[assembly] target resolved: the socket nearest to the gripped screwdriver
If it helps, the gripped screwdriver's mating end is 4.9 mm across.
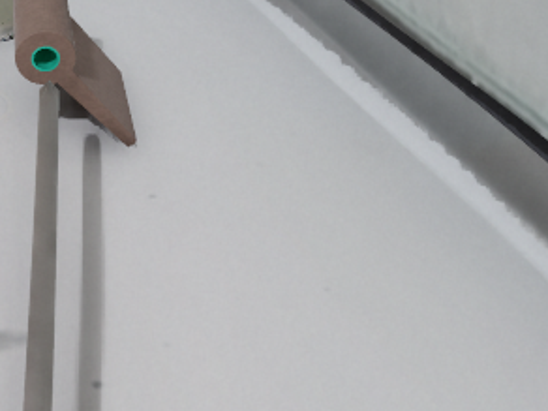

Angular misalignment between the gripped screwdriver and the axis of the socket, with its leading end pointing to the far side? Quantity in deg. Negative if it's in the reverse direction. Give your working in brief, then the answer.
Leading end at (49, 81)
50 mm back along its center line: (45, 221)
If it were straight, that would be at (61, 211)
The difference has a component of 9.6 px to the far side
At about 3.8 px/mm, that's 9.6 / 3.8 = 2.5 mm
Its back end leans asin(2.5 / 50) = 3° that way, so its leading end points to the near side
Answer: -3
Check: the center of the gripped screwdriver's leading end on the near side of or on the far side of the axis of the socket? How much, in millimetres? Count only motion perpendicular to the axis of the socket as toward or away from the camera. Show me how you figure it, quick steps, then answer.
Leading end at (49, 81), socket at (45, 58)
Gap along the axis ≈ 12.3 mm
Pushed straight in, it lands at (46, 56)
Its miss has a component of 2.1 px to the near side
Scale that way ≈ 3.35 px/mm
Offset = 2.1 / 3.35 = 0.6 mm
Answer: Near side, 0.6 mm
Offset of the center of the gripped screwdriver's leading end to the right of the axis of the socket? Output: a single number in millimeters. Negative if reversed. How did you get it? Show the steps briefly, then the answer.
Leading end at (49, 81), socket at (45, 58)
Gap along the axis ≈ 12.3 mm
Pushed straight in, it lands at (46, 56)
Its miss has a component of 1.5 px right
Scale that way ≈ 3.85 px/mm
Offset = 1.5 / 3.85 = 0.4 mm
Answer: 0.4
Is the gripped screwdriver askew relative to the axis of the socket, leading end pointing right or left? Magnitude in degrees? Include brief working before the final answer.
Leading end at (49, 81)
50 mm back along its center line: (45, 221)
If it were straight, that would be at (61, 211)
The difference has a component of 16.5 px left
At about 4.98 px/mm, that's 16.5 / 4.98 = 3.3 mm
Its back end leans asin(3.3 / 50) = 4° that way, so its leading end points right
Answer: Right, 4 deg
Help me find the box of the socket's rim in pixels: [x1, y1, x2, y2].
[33, 48, 57, 69]
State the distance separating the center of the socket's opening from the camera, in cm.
22.3 cm
